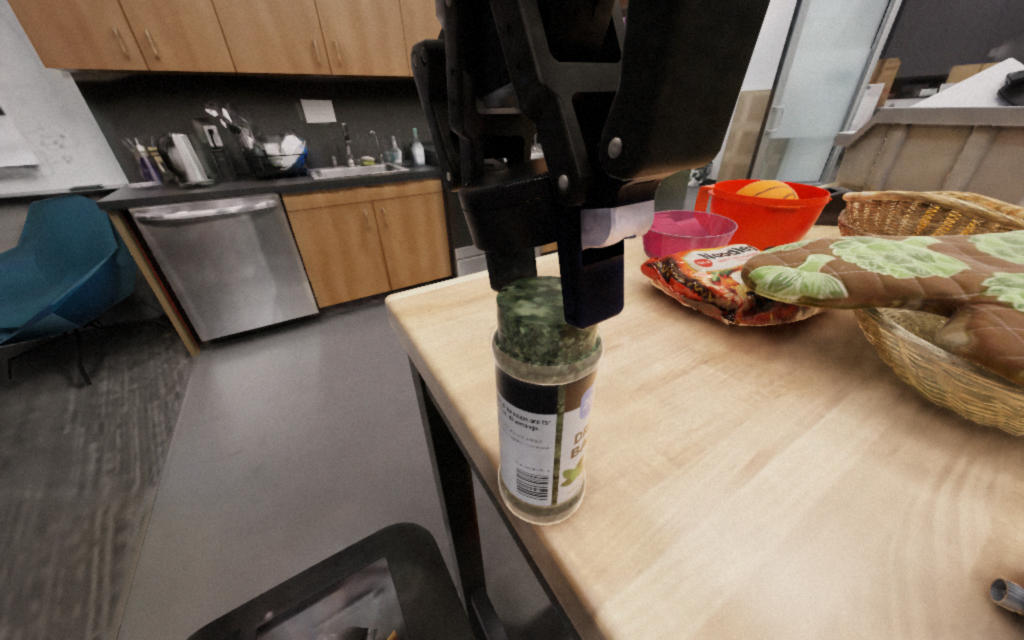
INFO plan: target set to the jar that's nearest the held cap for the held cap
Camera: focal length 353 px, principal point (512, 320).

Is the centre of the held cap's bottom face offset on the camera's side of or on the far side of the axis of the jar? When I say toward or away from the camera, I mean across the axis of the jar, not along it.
Far side
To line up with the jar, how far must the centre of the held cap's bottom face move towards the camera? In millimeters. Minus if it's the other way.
2
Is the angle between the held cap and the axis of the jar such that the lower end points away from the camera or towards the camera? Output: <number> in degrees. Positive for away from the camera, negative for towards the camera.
-1.5
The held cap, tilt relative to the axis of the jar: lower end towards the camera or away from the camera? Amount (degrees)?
Towards, 1.5°
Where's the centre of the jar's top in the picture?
(547, 297)
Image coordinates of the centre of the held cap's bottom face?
(539, 225)
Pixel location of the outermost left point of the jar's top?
(496, 296)
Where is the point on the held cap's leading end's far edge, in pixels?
(541, 209)
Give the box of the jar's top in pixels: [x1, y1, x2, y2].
[496, 276, 601, 324]
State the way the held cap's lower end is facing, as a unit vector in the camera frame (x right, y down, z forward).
[0.26, 0.85, 0.46]
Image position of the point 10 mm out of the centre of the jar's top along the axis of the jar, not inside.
(548, 274)
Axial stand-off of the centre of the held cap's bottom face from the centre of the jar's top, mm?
28 mm
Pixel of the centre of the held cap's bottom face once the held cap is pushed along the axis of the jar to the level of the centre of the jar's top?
(538, 294)
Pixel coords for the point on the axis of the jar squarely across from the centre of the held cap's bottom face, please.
(550, 227)
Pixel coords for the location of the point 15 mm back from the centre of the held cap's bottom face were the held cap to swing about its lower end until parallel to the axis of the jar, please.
(540, 181)
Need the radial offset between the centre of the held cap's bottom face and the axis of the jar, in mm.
5 mm
